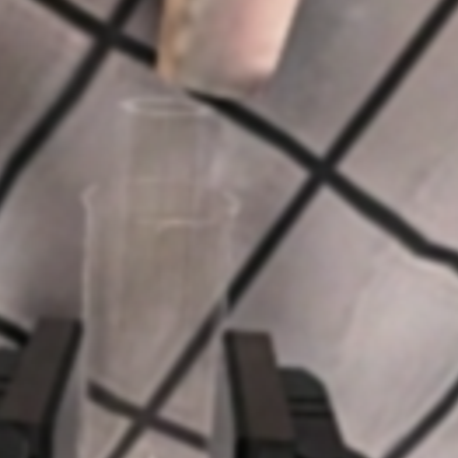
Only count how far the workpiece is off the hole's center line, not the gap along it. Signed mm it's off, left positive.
5 mm

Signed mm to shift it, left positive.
-5 mm

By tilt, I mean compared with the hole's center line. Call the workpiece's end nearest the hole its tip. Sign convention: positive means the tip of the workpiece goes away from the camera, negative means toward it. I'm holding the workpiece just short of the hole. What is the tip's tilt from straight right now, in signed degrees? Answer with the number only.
3

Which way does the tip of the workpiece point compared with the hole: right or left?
Left

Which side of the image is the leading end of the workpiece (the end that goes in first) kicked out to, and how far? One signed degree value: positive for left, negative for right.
9°
